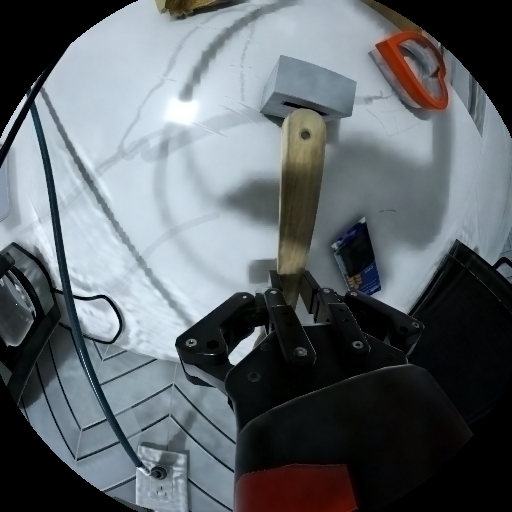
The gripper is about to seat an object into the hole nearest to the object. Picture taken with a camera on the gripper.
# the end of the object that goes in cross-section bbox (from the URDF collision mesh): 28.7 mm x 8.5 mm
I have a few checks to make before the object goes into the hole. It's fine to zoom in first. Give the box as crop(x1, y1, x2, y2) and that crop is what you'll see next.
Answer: crop(250, 40, 450, 240)
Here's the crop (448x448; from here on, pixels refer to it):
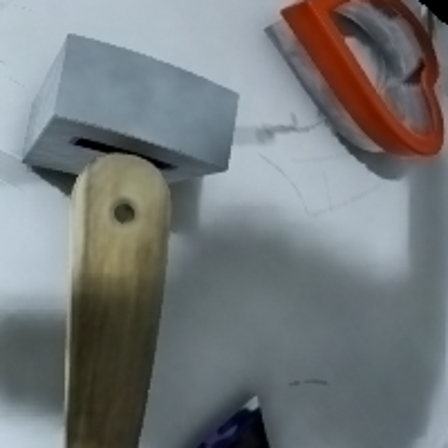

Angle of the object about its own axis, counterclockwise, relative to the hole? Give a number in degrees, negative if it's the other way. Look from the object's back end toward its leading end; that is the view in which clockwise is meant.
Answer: 5

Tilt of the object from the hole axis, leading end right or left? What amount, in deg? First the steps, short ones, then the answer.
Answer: Leading end at [123, 155]
50 mm back along its center line: [114, 316]
If it were straight, that would be at [92, 313]
The difference has a component of 22.3 px right
At about 3.34 px/mm, that's 22.3 / 3.34 = 6.7 mm
Its back end leans asin(6.7 / 50) = 8° that way, so its leading end points left
Answer: 8° left
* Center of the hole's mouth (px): [123, 153]
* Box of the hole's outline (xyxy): [73, 137, 174, 169]
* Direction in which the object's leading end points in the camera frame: [0.02, -0.85, -0.52]
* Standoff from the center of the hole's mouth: 2.5 mm
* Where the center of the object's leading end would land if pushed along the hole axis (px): [124, 148]
